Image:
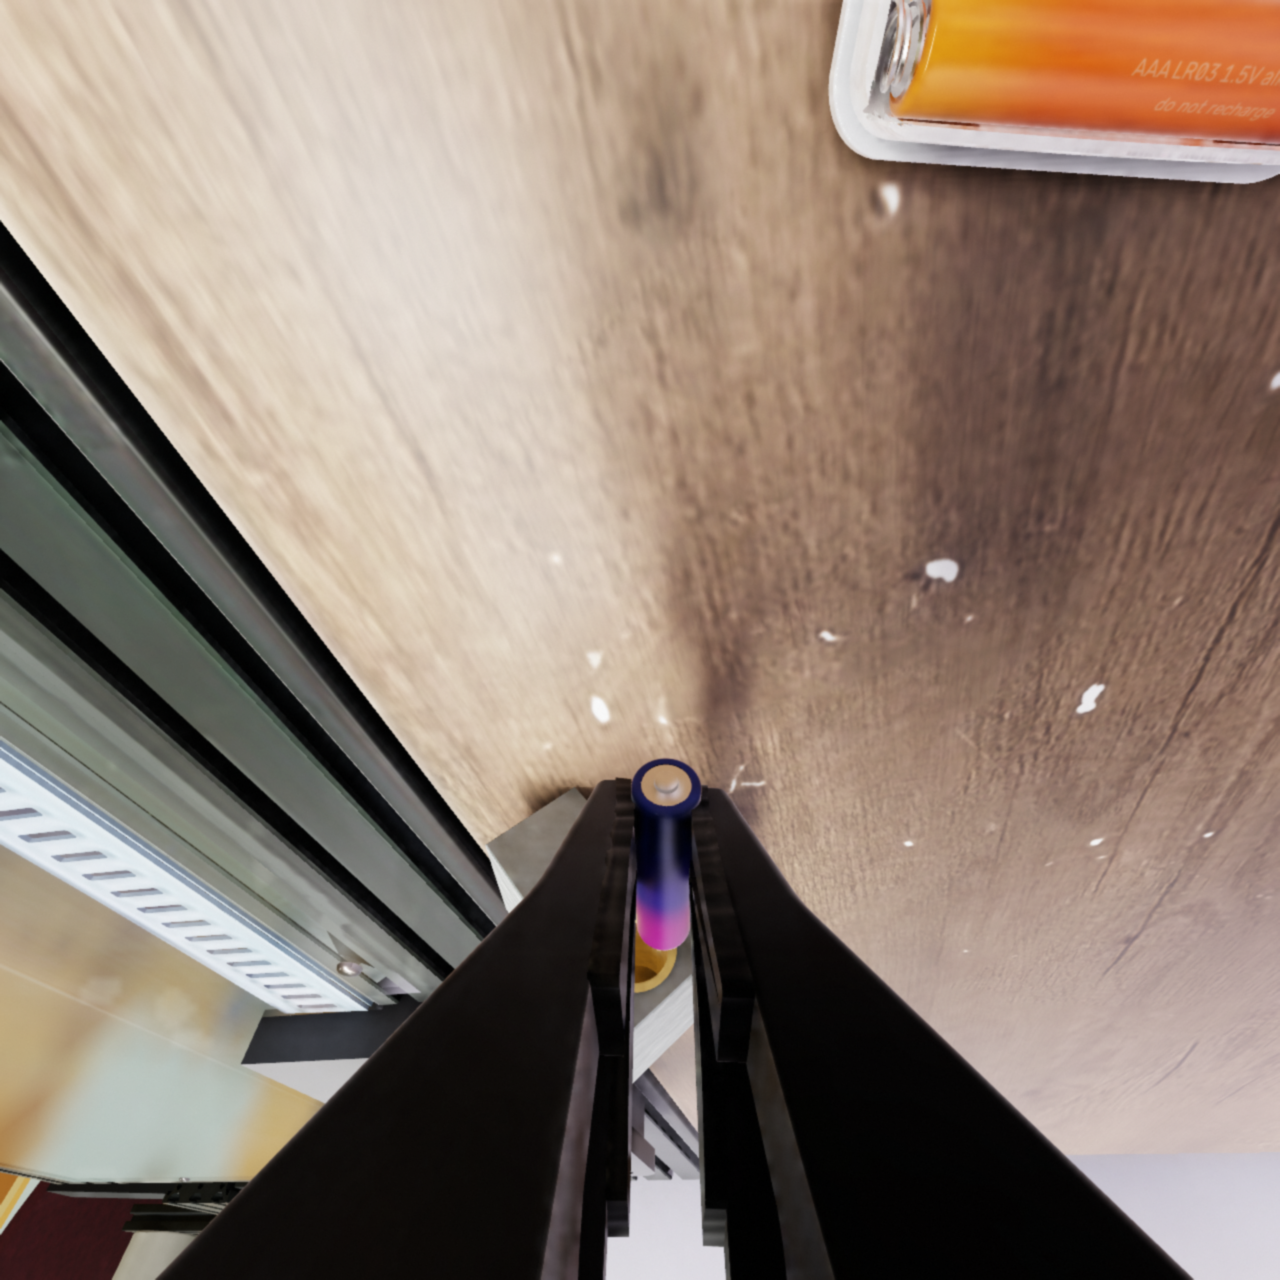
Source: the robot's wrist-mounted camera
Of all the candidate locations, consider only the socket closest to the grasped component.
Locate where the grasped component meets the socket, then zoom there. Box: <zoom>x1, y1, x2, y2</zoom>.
<zoom>570, 780, 810, 1020</zoom>
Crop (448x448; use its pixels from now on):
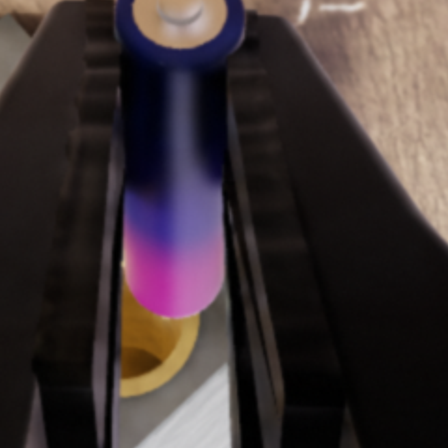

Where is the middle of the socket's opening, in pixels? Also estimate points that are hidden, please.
(122, 311)

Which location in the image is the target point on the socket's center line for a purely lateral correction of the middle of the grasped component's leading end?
(120, 263)

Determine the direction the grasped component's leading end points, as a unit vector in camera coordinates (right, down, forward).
[0.02, 0.77, 0.64]

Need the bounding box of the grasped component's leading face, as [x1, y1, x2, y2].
[124, 221, 224, 321]

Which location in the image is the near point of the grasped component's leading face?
(175, 321)

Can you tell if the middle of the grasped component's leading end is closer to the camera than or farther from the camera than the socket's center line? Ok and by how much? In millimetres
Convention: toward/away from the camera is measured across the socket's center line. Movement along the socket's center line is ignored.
Closer, 1 mm

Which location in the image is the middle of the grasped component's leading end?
(174, 269)

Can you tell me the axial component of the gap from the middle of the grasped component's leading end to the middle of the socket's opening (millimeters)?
12 mm

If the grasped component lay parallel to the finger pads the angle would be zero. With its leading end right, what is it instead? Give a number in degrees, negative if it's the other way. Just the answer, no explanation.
0

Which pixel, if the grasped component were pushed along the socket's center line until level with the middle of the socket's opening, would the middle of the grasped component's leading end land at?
(172, 317)

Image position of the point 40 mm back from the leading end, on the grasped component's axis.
(179, 35)
